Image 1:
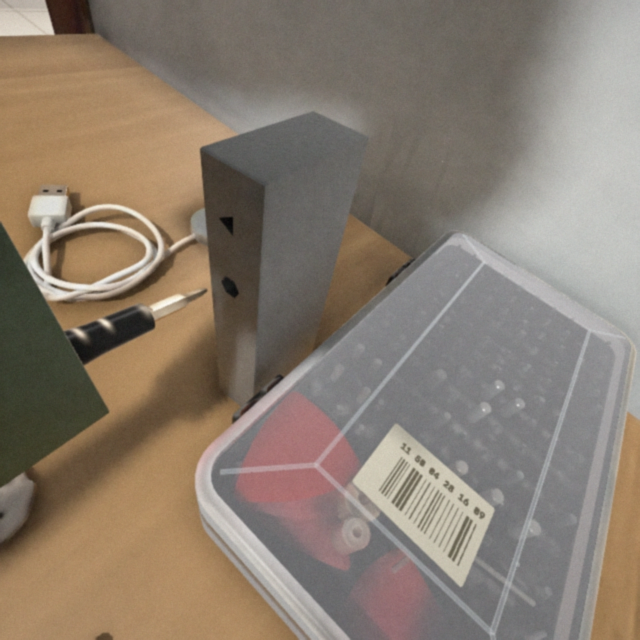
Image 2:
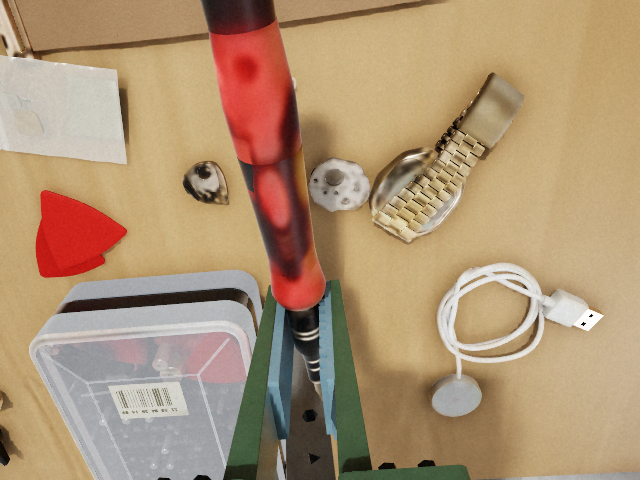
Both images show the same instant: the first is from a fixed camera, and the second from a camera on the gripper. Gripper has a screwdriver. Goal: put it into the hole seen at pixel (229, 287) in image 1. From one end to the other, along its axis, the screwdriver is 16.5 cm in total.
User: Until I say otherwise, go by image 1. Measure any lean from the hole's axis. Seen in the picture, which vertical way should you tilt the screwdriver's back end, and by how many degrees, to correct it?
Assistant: Down, 7°
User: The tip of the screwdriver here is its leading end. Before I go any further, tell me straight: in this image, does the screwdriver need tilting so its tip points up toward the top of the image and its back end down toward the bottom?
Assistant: Yes
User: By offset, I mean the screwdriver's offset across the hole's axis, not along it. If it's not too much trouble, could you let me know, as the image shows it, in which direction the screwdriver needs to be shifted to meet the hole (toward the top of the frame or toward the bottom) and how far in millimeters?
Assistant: Toward the bottom of the frame, 2.8 mm
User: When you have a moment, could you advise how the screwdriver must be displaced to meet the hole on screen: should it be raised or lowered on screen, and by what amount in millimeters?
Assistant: Lowered, 2.8 mm
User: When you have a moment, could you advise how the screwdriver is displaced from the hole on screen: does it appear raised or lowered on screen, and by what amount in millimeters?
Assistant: Raised, 2.8 mm
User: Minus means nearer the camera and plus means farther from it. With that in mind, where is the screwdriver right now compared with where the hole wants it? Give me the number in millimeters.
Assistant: +6.8 mm
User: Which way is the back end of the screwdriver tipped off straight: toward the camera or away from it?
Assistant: The back end is tipped toward the camera.
